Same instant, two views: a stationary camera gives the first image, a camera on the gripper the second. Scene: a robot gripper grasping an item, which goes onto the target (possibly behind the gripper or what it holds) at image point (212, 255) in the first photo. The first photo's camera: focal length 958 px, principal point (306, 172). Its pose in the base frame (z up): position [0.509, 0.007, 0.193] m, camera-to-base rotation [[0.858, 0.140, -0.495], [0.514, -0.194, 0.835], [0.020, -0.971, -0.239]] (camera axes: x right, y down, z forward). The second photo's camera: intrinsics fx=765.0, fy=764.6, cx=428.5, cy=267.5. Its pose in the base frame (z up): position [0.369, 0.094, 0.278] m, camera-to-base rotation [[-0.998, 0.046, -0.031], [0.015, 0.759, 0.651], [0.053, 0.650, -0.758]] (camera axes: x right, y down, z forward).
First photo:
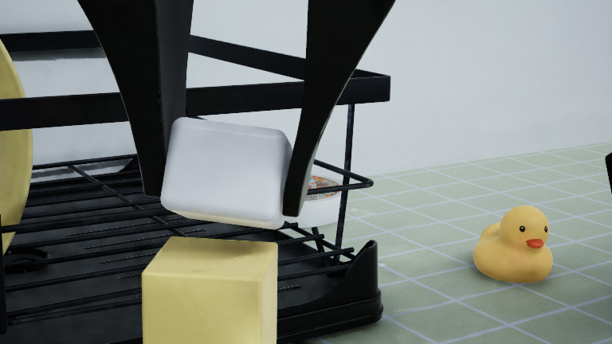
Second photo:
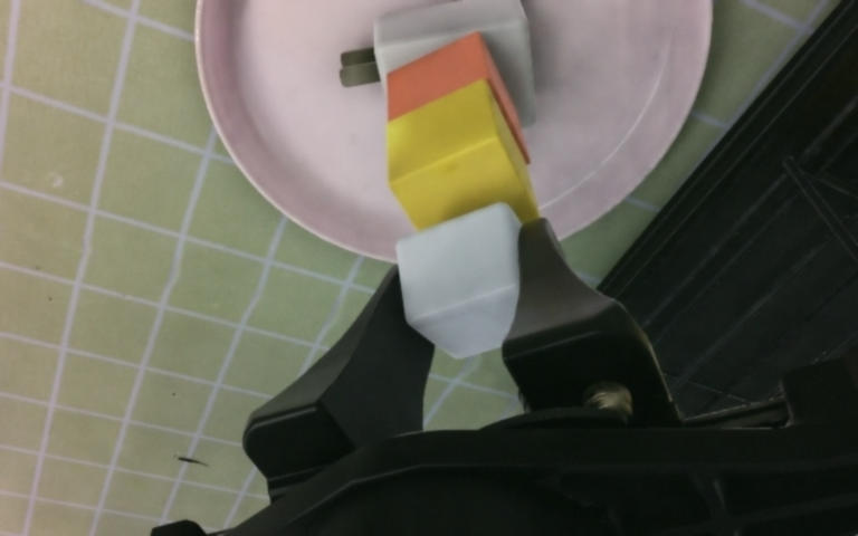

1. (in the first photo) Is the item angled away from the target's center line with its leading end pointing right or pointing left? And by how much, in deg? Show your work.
Leading end at (224, 220)
20 mm back along its center line: (233, 154)
If it were straight, that would be at (224, 154)
The difference has a component of 10.0 px right
At about 3.4 px/mm, that's 10.0 / 3.4 = 2.9 mm
Its tail end leans asin(2.9 / 20) = 8° that way, so its leading end points left
Answer: left, 8°
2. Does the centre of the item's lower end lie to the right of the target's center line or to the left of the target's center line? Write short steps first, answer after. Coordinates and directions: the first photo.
Leading end at (224, 220), target at (212, 255)
Gap along the axis ≈ 9.2 mm
Pushed straight on, it lands at (224, 249)
Its miss has a component of 11.3 px right
Scale that way ≈ 3.39 px/mm
Offset = 11.3 / 3.39 = 3.3 mm
Answer: right
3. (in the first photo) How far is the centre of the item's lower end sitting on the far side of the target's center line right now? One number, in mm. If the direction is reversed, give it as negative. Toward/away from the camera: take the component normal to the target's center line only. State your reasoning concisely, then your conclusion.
The first photo: leading end at (224, 220), target at (212, 255)
The second photo: leading end at (470, 242), target at (467, 205)
Let g be the gap along the axis, d the offset away from the first photo's camera, and s the offset to the right in the first photo
s ≈ 3.3 mm
In the first photo it looks 10.4 mm out along the axis: 0.95 g + 0.32 d = 10.4
In the second photo it looks 10.3 mm out along the axis: 0.59 g + 0.71 d + 0.38 s = 10.3
Solving: g = 9.2 mm, d = 5.1 mm
Answer: 5.1
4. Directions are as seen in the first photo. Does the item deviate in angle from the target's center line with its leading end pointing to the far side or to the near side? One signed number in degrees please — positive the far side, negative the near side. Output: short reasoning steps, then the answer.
If it were straight, the item would be seen about 73° from end-on
It's seen about 93° from end-on
Its tail end leans 93 - 73 = 20° to the far side, so its leading end points to the near side
Answer: -20
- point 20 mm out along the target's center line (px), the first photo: (212, 189)
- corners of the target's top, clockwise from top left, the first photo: (170, 235), (278, 240), (261, 278), (140, 272)
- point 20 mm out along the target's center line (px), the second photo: (473, 250)
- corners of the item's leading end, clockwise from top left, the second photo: (393, 236), (504, 196), (541, 248), (441, 281)
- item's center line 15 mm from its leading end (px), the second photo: (479, 289)
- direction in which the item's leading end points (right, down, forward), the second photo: [-0.14, -0.87, 0.47]
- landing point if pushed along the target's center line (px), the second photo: (467, 222)
